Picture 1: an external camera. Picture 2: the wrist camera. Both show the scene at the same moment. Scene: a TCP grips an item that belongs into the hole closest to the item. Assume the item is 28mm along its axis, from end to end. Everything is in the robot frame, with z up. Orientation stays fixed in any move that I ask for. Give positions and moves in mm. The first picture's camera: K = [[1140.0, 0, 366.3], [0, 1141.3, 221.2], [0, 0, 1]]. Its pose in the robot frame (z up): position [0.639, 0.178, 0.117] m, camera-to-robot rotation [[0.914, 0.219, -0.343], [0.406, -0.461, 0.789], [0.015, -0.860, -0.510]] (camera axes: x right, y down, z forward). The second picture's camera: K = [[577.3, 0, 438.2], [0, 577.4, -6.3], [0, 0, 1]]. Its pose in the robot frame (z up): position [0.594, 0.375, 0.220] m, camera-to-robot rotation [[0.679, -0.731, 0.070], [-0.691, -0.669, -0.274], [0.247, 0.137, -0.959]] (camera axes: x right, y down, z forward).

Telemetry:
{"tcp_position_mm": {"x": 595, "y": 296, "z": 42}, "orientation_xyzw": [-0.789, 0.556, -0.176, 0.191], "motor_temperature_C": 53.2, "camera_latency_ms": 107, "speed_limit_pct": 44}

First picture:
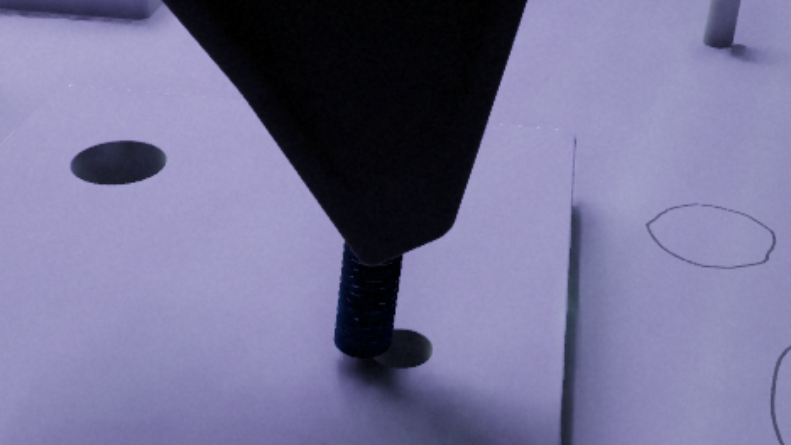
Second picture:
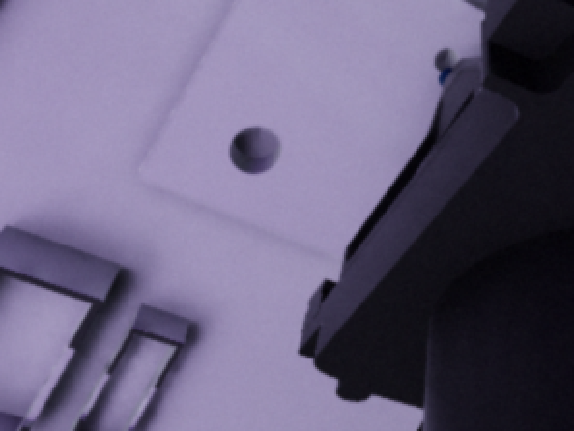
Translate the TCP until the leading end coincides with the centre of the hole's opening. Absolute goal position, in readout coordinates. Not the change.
{"x": 599, "y": 300, "z": 40}
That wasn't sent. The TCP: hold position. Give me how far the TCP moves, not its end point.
{"x": 0, "y": 0, "z": 0}
